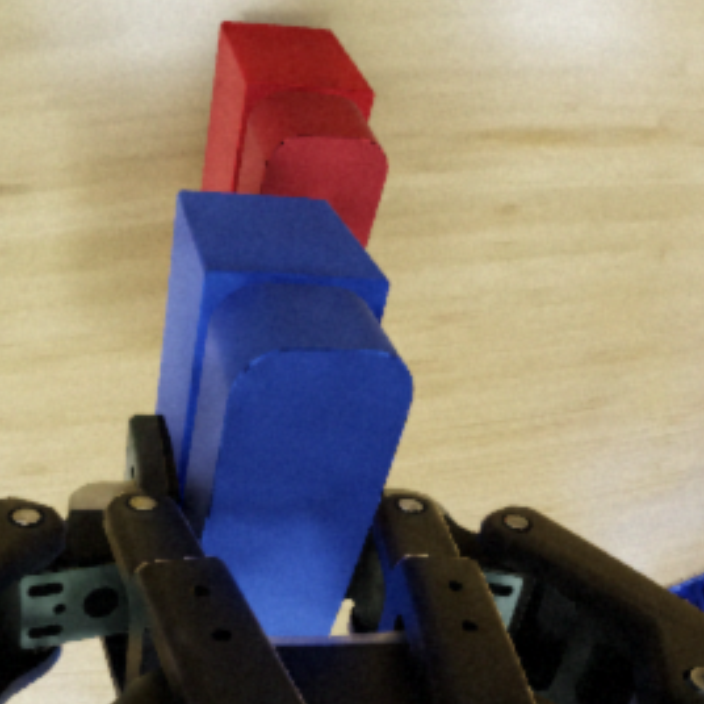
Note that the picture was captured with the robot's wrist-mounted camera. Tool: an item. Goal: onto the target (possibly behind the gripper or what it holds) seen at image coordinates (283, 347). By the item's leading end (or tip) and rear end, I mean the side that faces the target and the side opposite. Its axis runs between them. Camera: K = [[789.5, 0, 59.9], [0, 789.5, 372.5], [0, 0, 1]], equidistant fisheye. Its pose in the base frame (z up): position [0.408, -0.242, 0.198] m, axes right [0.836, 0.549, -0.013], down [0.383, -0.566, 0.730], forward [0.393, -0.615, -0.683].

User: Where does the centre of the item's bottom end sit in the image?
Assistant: [215, 448]
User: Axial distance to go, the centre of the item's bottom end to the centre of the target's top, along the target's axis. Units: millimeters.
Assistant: 25.9 mm
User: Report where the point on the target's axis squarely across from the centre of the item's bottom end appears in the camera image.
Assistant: [302, 426]
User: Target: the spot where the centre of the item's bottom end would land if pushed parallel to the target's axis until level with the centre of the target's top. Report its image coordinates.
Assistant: [204, 369]
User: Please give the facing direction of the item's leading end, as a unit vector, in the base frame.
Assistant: [0.14, -0.21, -0.97]
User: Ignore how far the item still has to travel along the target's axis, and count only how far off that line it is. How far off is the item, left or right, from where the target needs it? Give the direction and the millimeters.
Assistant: 21.2 mm left
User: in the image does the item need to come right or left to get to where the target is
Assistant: right
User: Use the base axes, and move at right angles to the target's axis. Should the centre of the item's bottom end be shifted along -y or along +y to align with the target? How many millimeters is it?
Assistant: +y, 17.6 mm
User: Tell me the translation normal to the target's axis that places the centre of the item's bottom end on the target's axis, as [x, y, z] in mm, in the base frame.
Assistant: [11.9, 17.6, 0.0]
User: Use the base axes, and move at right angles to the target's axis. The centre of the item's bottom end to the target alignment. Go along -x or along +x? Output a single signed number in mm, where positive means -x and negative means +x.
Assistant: -11.9
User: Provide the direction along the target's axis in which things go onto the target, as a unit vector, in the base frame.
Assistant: [0.00, 0.00, -1.00]
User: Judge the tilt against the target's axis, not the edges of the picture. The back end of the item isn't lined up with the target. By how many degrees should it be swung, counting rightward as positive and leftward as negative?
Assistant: -4°
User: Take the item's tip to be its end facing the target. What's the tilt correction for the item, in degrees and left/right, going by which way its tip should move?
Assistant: 4° right
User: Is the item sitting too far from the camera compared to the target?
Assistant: Yes
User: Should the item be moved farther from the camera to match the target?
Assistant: No
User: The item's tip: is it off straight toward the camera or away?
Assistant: Away, by 14°.
